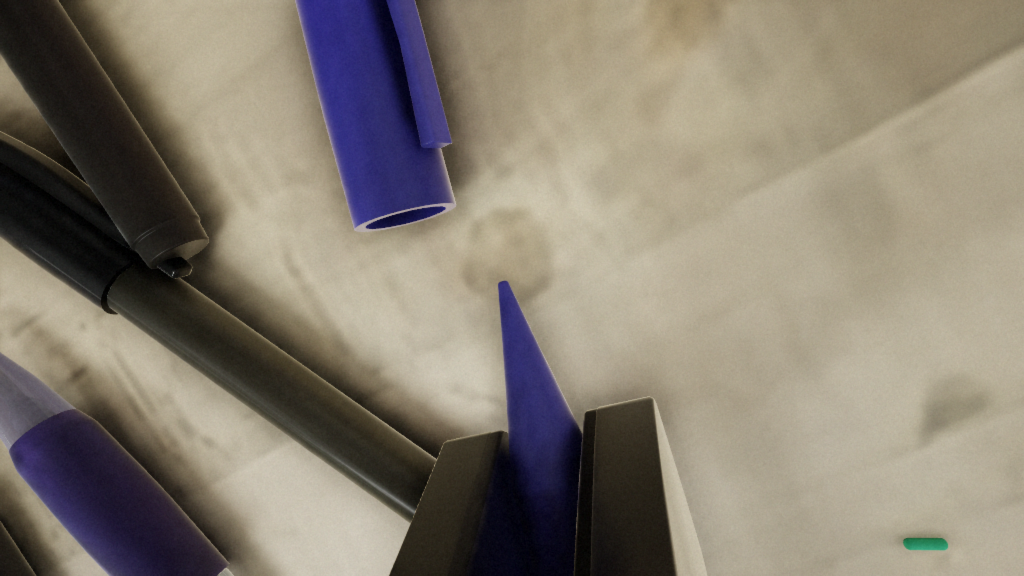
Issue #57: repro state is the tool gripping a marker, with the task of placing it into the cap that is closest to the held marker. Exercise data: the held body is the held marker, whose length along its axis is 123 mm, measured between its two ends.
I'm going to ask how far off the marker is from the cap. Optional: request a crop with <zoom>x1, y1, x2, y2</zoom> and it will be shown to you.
<zoom>260, 16, 820, 576</zoom>
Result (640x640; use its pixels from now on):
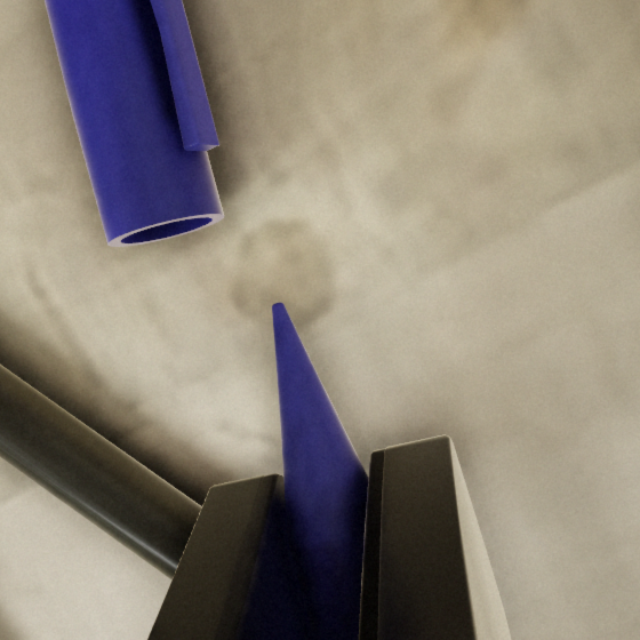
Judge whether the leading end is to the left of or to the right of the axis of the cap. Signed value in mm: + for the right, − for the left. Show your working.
Leading end at (277, 302), cap at (167, 230)
Gap along the axis ≈ 9.8 mm
Pushed straight in, it lands at (248, 196)
Its miss has a component of 87.3 px to the right
Scale that way ≈ 10.67 px/mm
Offset = 87.3 / 10.67 = 8.2 mm
Final answer: 8.2
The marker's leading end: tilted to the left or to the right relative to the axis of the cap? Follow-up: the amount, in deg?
0°
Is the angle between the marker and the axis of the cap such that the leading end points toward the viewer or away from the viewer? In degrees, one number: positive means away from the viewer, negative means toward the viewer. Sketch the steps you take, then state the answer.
If it were straight, the marker would be seen about 90° from end-on
It's seen about 84° from end-on
Its back end leans 90 - 84 = 6° toward the viewer, so its leading end points away from the viewer
Final answer: 6
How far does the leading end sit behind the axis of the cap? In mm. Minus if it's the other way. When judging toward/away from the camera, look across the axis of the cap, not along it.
-8.1
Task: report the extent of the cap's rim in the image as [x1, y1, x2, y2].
[121, 217, 212, 243]
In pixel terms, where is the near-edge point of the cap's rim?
(162, 224)
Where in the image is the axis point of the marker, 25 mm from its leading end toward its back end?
(352, 584)
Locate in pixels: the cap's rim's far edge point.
(171, 236)
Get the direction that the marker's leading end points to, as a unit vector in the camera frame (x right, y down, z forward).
[-0.26, -0.96, 0.08]
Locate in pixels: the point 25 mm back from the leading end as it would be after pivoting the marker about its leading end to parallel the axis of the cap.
(349, 572)
